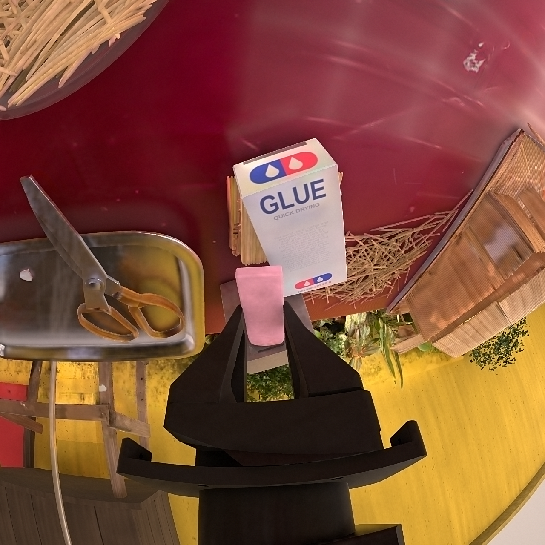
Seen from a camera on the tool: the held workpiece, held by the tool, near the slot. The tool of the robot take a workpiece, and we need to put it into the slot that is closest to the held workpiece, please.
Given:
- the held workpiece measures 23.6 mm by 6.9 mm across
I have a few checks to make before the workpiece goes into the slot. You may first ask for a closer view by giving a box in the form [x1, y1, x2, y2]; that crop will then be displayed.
[180, 230, 330, 380]
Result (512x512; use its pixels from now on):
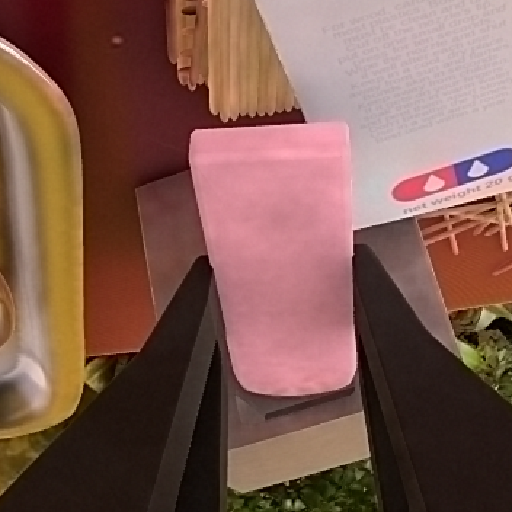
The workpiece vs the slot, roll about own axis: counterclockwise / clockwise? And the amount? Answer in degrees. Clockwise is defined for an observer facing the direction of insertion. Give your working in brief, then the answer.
Across its leading end, its midline runs from (258, 385) to (337, 381)
Matched to the slot, that would run from (258, 391) to (337, 376)
So it's rolled about 9° clockwise
So: Clockwise, 9 deg
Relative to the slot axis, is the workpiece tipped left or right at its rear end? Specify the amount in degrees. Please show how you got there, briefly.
Leading end at (298, 383)
50 mm back along its center line: (277, 214)
If it were straight, that would be at (212, 298)
The difference has a component of 55.9 px right
At about 6.17 px/mm, that's 55.9 / 6.17 = 9.1 mm
Its rear end leans asin(9.1 / 50) = 10° that way, so its leading end points left
So: Right, 10 deg
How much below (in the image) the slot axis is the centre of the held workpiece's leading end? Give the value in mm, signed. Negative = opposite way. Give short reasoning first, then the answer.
Leading end at (298, 383), slot at (294, 392)
Gap along the axis ≈ 4.2 mm
Pushed straight in, it lands at (303, 388)
Its miss has a component of 2.8 px up in the image
Scale that way ≈ 4.69 px/mm
Offset = 2.8 / 4.69 = 0.6 mm
So: -0.6
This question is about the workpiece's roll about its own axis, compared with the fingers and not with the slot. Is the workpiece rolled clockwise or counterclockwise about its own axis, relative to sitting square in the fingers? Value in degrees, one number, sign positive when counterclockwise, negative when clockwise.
-2
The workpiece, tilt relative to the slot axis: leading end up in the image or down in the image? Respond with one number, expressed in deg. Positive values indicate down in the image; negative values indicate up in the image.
17
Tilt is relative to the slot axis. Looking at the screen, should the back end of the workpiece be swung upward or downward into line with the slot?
downward
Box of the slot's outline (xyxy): [233, 356, 357, 427]
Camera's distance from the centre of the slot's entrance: 18.9 cm
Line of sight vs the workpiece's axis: 32 deg
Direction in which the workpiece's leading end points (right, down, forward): [0.05, 0.73, 0.68]
